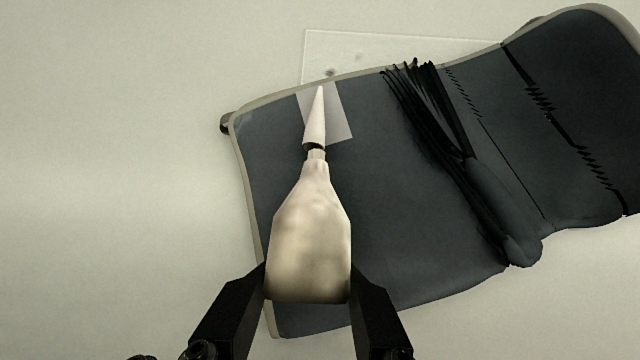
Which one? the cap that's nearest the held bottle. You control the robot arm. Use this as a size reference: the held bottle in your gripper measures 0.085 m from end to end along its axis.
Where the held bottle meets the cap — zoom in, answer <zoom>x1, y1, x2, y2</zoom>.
<zoom>270, 130, 370, 230</zoom>
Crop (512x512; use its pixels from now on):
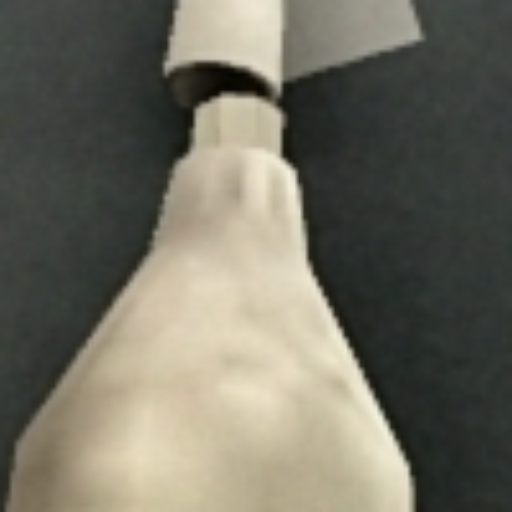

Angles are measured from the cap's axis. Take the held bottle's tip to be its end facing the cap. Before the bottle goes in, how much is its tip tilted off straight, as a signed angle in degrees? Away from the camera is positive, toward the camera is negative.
+8.4°

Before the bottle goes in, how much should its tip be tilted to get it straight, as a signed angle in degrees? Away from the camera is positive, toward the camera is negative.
-8.4°

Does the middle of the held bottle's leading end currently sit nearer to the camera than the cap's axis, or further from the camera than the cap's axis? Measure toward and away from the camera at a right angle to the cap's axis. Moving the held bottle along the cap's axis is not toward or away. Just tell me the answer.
Nearer

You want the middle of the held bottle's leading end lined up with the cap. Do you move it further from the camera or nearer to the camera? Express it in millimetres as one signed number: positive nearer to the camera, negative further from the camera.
-3.0

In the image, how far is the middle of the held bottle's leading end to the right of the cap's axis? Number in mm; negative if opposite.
2.9

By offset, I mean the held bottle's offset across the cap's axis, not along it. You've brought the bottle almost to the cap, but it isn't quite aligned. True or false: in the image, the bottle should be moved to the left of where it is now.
True

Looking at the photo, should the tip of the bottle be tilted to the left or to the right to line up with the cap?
To the right.

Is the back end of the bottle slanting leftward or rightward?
It slants rightward.

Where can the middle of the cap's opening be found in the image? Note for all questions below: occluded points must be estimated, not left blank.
(220, 90)

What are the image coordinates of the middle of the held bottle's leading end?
(239, 120)

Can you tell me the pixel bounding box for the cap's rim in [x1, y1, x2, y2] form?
[170, 66, 270, 112]

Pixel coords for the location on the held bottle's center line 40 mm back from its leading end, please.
(217, 416)

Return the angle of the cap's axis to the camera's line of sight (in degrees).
63.2 deg

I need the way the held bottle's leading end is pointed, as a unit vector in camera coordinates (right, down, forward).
[0.05, -0.89, 0.45]

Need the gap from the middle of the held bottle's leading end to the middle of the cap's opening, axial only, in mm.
5.4 mm

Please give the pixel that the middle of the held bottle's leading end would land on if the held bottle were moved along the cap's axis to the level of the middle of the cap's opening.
(243, 82)

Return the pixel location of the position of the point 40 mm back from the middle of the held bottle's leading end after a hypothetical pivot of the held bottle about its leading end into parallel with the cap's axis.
(203, 427)
